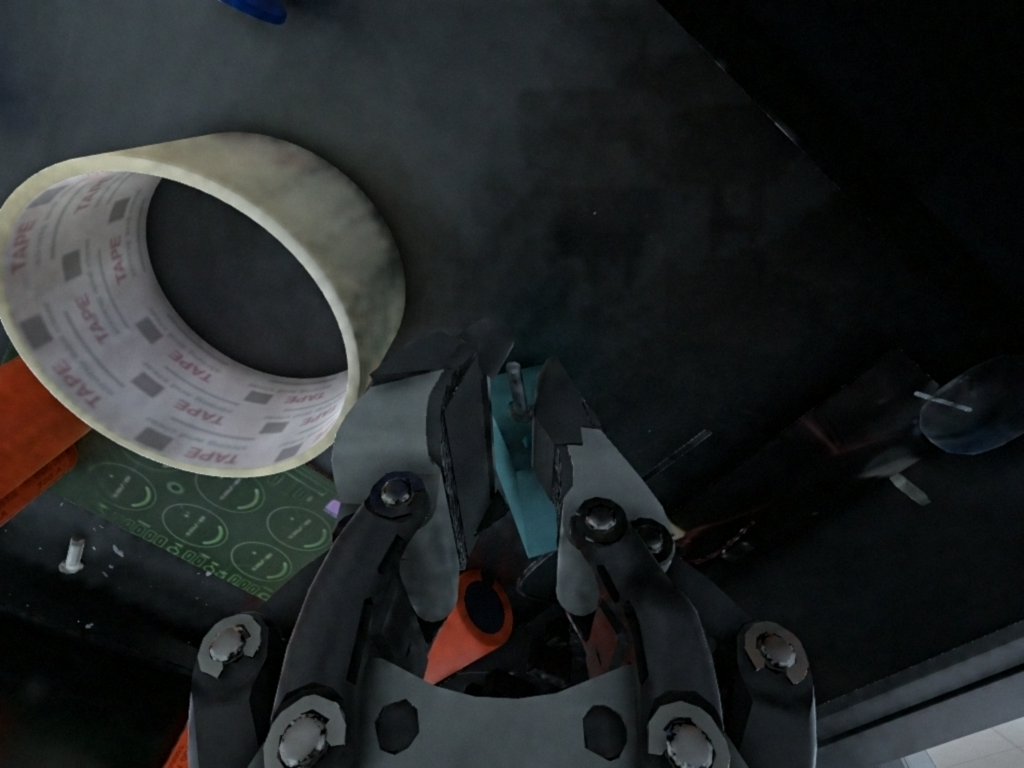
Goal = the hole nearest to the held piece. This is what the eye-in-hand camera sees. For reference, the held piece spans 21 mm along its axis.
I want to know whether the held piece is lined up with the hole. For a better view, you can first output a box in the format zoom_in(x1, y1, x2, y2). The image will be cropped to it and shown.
zoom_in(440, 330, 620, 510)
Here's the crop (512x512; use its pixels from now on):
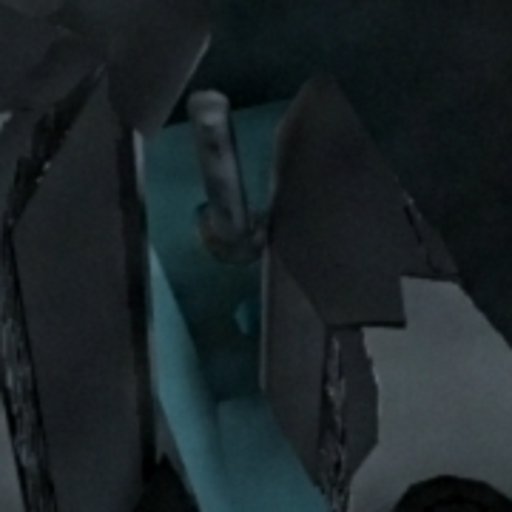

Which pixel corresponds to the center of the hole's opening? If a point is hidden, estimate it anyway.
(280, 317)

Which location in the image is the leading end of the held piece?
(235, 238)

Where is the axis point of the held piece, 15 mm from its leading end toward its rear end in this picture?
(216, 146)

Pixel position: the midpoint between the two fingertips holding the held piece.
(231, 141)

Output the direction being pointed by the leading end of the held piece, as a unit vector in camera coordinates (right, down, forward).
[0.13, 0.61, 0.78]

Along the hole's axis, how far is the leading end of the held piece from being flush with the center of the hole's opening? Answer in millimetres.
6.9 mm

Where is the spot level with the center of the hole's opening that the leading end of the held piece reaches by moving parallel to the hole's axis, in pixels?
(241, 293)

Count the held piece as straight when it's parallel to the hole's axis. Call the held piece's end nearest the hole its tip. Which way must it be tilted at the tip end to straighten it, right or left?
left

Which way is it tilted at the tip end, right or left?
right

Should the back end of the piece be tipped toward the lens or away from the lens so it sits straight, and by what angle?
Away from the lens, 20°

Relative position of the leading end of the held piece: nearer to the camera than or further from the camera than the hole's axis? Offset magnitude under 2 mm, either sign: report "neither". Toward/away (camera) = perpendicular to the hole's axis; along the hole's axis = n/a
Further

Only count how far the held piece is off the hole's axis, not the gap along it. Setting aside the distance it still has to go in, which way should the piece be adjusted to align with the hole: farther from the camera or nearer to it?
Nearer
